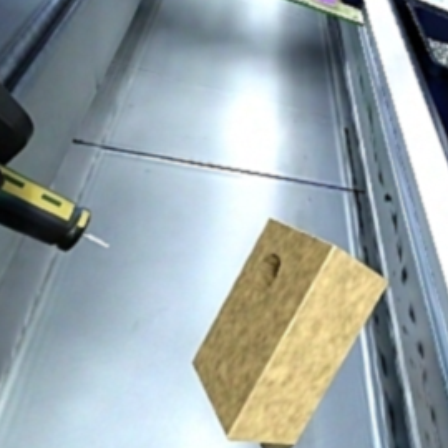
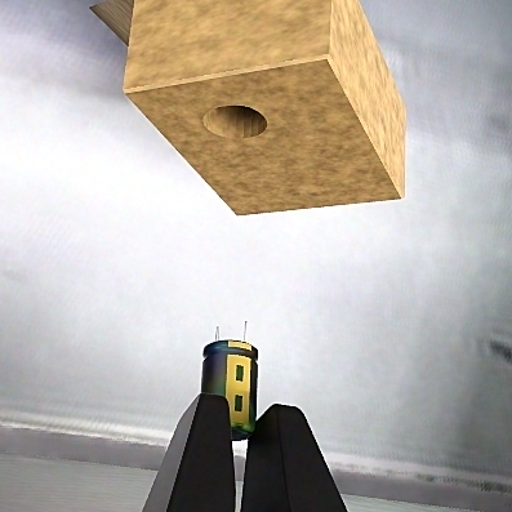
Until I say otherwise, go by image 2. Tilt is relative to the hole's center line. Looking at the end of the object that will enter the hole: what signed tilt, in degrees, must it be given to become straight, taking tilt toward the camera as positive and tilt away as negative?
6°
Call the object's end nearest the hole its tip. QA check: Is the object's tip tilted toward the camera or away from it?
The tip is tilted 6° away from the camera.
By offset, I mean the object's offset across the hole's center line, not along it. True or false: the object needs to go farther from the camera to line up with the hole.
False
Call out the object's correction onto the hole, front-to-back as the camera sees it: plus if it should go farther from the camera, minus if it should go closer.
-8 mm
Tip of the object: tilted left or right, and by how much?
Left by 2°
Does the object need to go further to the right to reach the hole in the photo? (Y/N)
N
